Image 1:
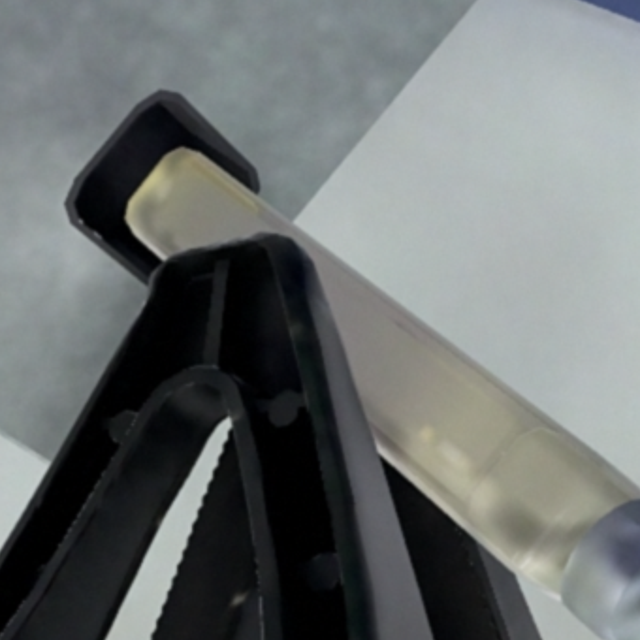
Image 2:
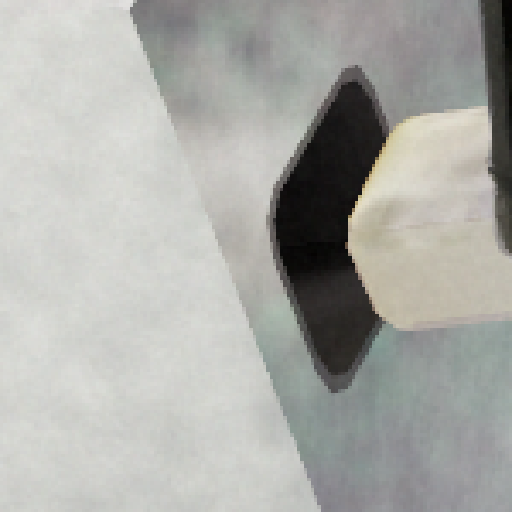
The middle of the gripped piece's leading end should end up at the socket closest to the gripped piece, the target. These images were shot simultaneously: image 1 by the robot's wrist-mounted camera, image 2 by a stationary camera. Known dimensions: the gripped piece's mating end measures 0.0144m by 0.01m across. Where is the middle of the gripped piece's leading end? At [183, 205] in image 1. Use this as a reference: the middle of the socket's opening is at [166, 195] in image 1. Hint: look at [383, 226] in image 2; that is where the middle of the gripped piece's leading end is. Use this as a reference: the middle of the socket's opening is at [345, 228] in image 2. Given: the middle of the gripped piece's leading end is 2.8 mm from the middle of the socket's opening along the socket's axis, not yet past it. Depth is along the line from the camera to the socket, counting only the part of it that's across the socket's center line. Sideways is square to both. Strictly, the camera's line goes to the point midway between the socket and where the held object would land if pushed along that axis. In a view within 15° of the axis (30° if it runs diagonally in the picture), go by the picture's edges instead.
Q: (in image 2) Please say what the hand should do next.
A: Twist the gripped piece 4° clockwise, as seen from its rear end. Then push it straight in.
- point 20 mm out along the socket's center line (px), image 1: [289, 289]
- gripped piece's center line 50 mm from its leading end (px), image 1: [554, 509]
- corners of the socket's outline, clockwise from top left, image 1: [161, 86], [262, 185], [170, 296], [61, 206]
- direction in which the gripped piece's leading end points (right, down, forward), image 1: [-0.47, -0.40, 0.79]
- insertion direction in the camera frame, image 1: [-0.50, -0.38, 0.78]
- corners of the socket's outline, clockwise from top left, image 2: [356, 60], [422, 238], [334, 397], [265, 217]
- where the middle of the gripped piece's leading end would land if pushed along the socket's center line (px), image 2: [347, 230]
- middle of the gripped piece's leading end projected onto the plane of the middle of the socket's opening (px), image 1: [167, 193]
